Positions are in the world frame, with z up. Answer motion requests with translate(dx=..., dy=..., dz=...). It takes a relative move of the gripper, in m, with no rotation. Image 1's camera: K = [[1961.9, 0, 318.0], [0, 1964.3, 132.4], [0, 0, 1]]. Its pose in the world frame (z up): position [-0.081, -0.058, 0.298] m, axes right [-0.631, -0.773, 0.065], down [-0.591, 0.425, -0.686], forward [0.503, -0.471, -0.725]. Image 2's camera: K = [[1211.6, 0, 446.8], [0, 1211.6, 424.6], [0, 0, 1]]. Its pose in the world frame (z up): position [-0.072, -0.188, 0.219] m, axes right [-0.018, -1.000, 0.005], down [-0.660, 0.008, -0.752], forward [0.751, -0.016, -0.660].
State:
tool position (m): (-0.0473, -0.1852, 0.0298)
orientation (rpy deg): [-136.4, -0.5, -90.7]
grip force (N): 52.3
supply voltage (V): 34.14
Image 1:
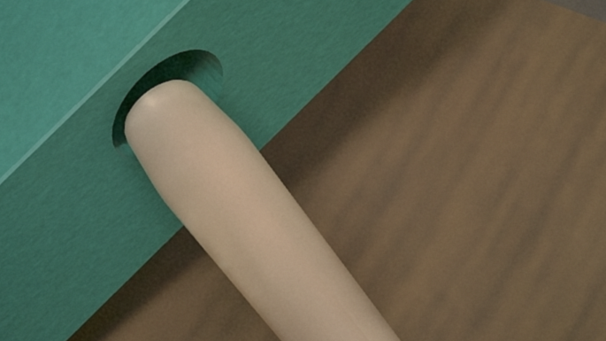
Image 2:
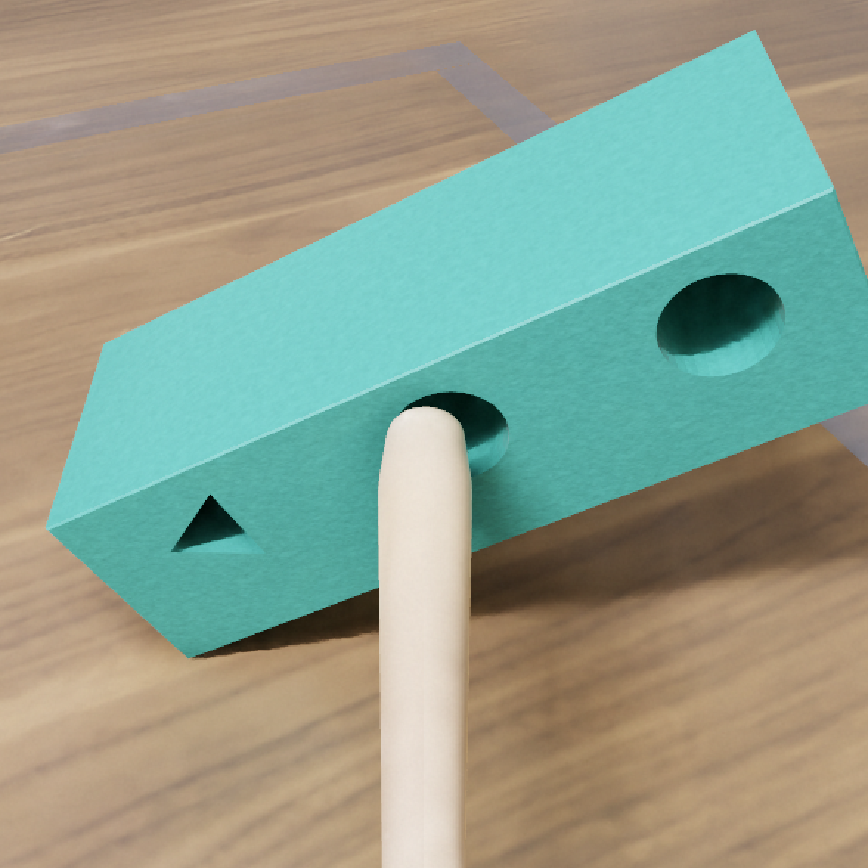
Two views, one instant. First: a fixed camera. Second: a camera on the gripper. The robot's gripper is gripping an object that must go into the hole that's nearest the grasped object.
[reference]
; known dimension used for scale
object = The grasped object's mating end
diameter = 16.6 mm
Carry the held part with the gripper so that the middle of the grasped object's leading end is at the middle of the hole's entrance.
translate(dx=0.0019, dy=-0.0046, dz=-0.0054)
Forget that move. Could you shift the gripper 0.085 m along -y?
translate(dx=0.0000, dy=-0.0850, dz=0.0000)
